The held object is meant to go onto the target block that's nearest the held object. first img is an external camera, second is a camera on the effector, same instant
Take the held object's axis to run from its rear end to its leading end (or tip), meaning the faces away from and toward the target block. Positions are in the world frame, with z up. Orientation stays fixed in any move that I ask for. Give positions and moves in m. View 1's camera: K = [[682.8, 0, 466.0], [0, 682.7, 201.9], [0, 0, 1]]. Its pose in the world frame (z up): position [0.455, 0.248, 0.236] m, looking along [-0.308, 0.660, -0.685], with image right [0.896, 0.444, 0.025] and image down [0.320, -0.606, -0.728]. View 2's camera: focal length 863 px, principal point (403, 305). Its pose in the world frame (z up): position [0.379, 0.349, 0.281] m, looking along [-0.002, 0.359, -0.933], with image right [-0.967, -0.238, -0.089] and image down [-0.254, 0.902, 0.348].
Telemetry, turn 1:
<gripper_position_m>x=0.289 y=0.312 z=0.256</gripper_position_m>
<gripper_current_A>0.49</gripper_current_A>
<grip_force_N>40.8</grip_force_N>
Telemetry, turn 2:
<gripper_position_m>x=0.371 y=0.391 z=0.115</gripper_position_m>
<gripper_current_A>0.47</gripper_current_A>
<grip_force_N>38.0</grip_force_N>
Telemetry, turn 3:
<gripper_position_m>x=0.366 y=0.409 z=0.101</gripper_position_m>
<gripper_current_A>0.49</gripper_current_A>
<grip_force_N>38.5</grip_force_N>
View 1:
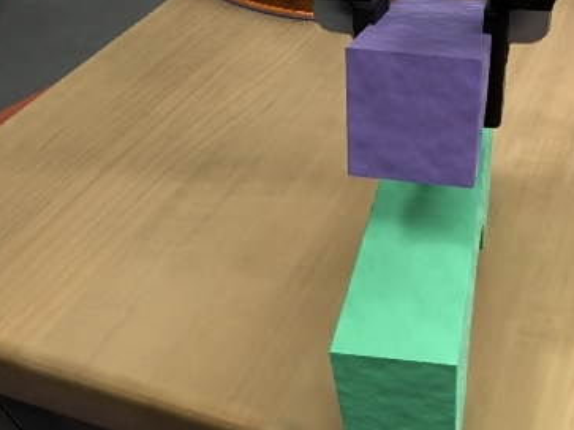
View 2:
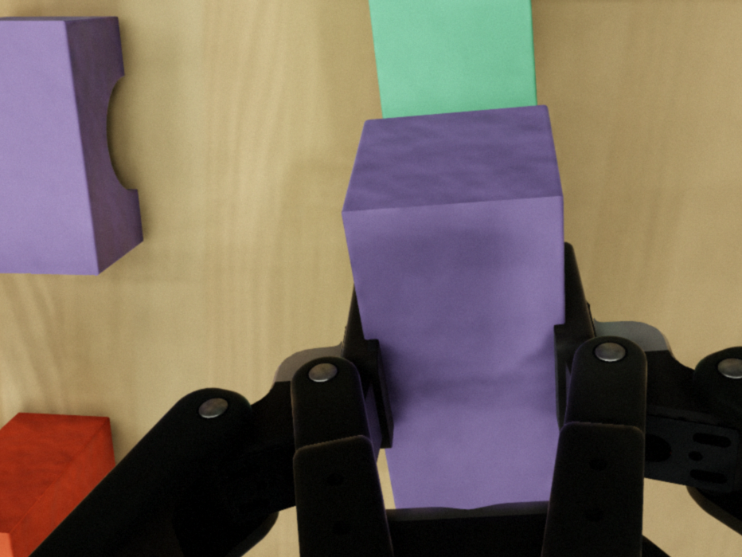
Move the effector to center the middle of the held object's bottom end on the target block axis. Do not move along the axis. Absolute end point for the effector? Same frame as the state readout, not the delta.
x=0.366 y=0.409 z=0.101
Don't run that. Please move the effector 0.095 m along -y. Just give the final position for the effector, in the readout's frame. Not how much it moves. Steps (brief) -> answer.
Now at x=0.366 y=0.409 z=0.101
Move by x=0.000 y=-0.095 z=0.000
x: 0.366 + 0.000 = 0.366
y: 0.409 - 0.095 = 0.314
z: 0.101 + 0.000 = 0.101
Final answer: x=0.366 y=0.314 z=0.101
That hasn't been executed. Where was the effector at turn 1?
x=0.289 y=0.312 z=0.256
